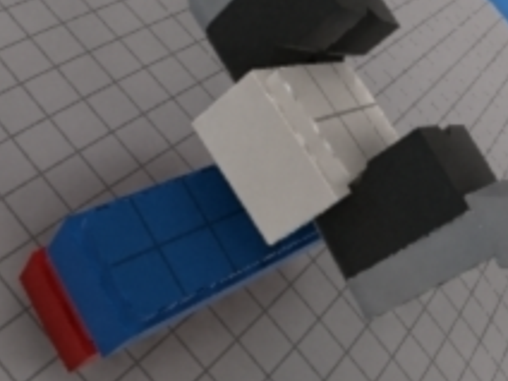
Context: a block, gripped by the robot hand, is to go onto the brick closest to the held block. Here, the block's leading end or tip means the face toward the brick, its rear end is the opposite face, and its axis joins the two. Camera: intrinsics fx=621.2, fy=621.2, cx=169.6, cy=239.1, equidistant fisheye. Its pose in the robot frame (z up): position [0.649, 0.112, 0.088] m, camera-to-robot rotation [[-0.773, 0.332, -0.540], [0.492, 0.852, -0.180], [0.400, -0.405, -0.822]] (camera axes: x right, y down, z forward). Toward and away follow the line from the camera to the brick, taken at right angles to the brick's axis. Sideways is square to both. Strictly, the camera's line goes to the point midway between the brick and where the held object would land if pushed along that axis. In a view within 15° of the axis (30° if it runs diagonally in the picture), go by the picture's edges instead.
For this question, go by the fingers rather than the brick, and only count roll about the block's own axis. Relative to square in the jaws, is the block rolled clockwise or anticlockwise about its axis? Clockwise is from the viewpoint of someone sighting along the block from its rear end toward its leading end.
Anticlockwise
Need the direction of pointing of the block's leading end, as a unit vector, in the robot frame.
[0.28, -0.03, -0.96]
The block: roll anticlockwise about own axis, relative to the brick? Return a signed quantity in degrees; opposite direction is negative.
4
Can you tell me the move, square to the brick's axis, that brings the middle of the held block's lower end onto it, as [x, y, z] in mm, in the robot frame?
[0.5, 1.9, 0.0]
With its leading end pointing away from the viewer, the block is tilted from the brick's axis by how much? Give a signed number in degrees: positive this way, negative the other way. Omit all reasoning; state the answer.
-16
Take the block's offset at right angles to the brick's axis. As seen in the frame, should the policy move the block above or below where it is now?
Below
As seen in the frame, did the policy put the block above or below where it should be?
Above
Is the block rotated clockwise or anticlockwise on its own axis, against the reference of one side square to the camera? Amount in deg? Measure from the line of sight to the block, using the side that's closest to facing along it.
7 deg clockwise
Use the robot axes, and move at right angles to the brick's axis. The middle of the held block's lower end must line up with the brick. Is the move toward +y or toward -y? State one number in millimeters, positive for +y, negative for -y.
1.9
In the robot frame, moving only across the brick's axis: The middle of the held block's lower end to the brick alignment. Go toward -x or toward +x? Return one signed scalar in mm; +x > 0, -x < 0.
0.5
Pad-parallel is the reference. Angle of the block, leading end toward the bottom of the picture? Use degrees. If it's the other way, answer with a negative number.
0
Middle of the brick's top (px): (254, 204)
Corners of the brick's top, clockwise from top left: (79, 214), (331, 124), (379, 198), (138, 322)
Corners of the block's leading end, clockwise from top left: (190, 122), (285, 102), (347, 197), (269, 246)
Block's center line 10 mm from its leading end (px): (340, 118)
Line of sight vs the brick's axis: 43 deg
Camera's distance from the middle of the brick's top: 8.1 cm
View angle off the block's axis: 62 deg
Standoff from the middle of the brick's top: 7.4 mm
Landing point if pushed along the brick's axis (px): (249, 191)
